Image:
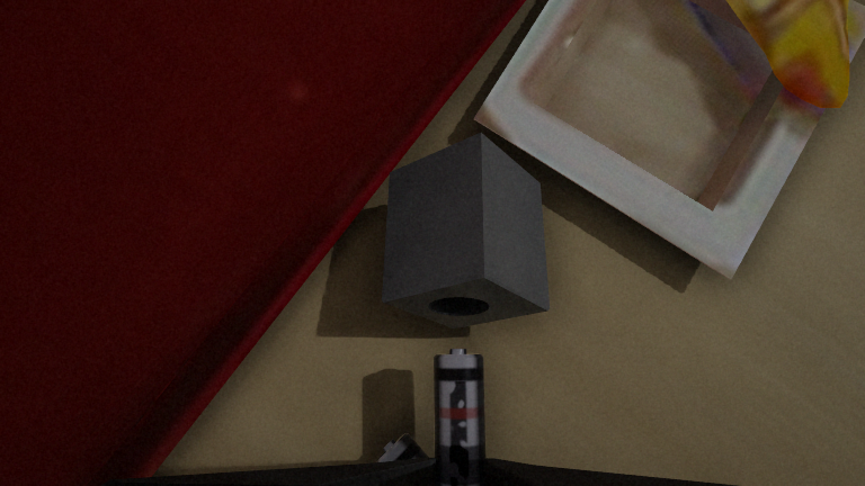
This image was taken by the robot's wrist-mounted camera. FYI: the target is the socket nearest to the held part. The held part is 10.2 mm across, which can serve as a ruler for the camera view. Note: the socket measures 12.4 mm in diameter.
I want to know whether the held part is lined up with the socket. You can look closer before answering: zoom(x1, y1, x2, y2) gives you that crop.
zoom(310, 206, 590, 486)
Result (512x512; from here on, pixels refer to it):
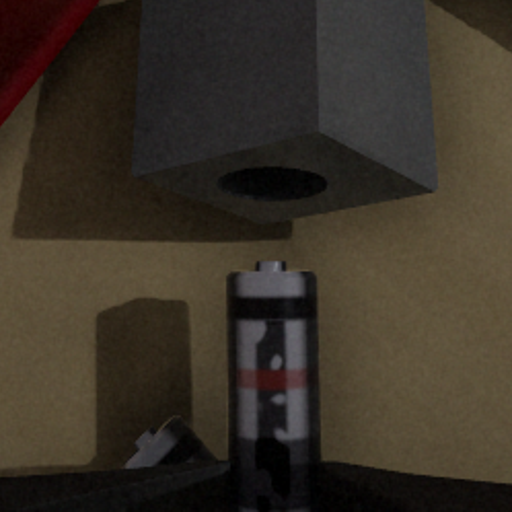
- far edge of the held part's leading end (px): [270, 259]
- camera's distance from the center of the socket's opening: 10.9 cm
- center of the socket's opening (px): [272, 184]
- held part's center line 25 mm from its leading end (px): [275, 497]
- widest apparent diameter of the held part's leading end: 91 px
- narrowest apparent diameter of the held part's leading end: 3 px
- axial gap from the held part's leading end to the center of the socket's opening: 7.9 mm
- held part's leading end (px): [271, 261]
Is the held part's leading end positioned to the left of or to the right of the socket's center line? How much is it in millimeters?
left, 0.1 mm
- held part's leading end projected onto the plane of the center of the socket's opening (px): [270, 193]
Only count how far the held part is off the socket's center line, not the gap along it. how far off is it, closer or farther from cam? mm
farther, 3.4 mm
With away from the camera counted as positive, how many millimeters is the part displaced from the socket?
3.4 mm
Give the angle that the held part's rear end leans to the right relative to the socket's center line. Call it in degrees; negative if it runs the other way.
+1.0
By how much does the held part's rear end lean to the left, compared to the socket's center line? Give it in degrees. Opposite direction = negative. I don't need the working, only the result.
-1.0
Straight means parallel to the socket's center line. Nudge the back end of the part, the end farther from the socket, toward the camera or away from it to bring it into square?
Toward the camera
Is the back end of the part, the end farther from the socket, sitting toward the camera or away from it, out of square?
Away from it
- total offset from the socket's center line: 3.4 mm
